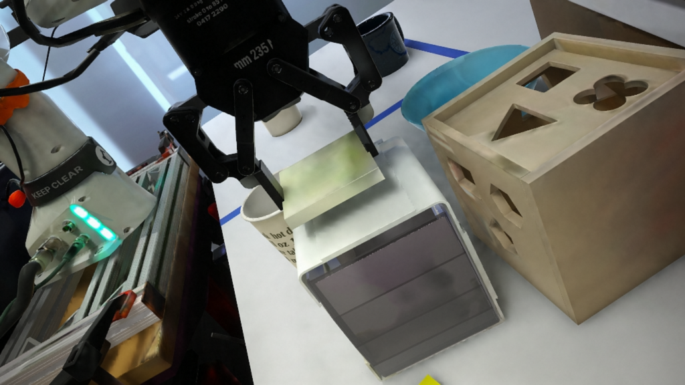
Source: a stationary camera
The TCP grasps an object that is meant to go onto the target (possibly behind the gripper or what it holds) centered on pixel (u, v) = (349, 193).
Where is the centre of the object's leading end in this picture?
(329, 180)
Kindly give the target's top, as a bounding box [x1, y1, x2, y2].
[300, 139, 416, 263]
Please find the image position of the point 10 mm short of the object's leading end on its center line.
(323, 170)
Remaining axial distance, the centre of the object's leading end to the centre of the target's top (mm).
15.7 mm
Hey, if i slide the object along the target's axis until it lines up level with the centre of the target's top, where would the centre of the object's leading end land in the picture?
(339, 195)
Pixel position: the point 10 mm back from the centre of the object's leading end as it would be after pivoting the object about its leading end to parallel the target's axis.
(323, 170)
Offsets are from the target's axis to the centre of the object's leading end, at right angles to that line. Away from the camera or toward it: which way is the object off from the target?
away
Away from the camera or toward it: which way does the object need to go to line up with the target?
toward
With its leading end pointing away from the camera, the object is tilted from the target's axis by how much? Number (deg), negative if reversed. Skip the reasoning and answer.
-1
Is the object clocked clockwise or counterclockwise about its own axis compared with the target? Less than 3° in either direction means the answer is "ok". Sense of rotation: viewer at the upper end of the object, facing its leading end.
ok
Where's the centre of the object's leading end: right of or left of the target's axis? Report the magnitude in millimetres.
Left, 7.7 mm
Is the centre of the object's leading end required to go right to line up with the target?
Yes
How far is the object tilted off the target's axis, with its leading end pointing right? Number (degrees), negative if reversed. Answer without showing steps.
1
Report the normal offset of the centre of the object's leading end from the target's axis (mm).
9.4 mm
